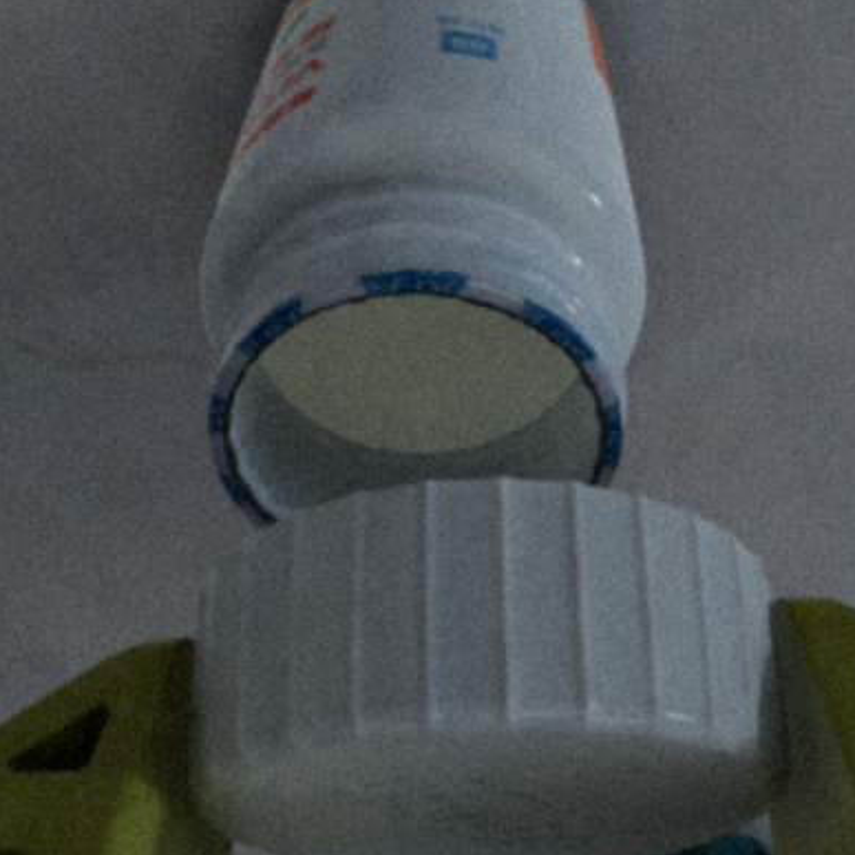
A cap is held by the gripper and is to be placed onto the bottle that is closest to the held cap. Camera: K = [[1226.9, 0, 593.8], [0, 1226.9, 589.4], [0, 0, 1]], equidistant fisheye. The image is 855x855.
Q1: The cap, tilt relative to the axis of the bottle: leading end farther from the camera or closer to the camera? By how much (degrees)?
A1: 15.5° closer
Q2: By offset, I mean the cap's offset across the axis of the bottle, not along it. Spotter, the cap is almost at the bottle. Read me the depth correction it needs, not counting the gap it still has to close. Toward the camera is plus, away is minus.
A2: -1 mm
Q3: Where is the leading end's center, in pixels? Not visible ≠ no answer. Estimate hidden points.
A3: (484, 618)
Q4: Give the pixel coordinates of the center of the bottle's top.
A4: (413, 449)
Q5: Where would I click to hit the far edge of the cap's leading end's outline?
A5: (476, 714)
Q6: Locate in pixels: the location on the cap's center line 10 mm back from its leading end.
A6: (488, 748)
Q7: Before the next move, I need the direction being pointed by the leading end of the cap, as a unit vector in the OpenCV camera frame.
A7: [-0.06, -0.90, 0.42]
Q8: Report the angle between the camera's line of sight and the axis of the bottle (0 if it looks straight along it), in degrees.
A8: 42.7
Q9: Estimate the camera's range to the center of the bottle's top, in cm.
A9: 10.4 cm
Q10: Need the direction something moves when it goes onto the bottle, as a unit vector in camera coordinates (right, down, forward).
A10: [-0.08, -0.76, 0.65]
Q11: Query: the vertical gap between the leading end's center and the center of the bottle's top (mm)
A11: 19
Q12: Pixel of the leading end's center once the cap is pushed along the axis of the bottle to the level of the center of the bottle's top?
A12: (480, 443)
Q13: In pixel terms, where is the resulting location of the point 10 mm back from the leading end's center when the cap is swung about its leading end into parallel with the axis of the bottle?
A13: (487, 731)
